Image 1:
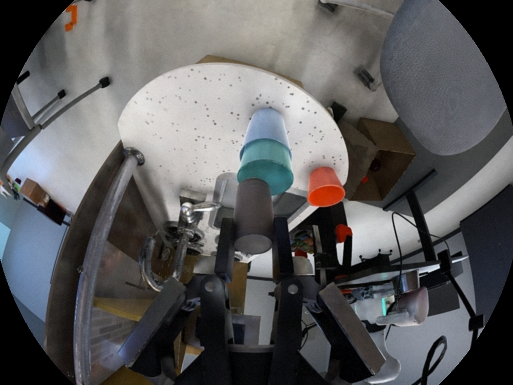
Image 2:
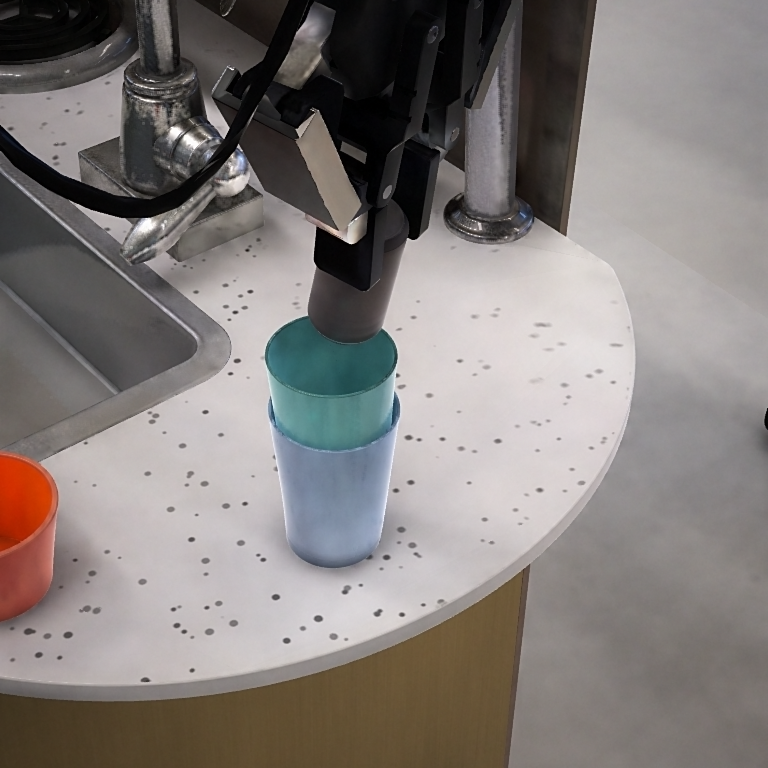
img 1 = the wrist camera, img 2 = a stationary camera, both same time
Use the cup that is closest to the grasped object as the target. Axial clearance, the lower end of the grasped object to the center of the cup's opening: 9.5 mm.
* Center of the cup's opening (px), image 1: x=265, y=179
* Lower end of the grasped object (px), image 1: x=253, y=188
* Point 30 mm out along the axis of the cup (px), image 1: x=263, y=211
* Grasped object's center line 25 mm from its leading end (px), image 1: x=253, y=211
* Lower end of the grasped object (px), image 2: x=344, y=319
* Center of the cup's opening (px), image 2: x=331, y=354
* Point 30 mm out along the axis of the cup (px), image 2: x=331, y=286
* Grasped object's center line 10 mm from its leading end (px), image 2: x=348, y=301
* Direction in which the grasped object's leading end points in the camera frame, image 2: [-0.18, 0.62, 0.77]
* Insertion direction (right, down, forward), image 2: [-0.01, 0.77, 0.64]
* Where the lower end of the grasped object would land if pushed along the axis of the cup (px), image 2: x=344, y=340
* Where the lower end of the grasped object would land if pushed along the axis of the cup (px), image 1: x=254, y=179

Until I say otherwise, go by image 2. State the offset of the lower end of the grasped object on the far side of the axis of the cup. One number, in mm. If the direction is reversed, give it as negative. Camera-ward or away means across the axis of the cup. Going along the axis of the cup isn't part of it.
7.9

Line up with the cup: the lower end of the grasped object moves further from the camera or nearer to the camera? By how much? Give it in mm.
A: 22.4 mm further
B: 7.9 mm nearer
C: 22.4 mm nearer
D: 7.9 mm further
B

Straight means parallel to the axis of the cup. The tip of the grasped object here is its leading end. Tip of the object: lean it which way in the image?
Right

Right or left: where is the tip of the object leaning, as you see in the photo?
left

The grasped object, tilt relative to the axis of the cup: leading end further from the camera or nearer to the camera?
Further
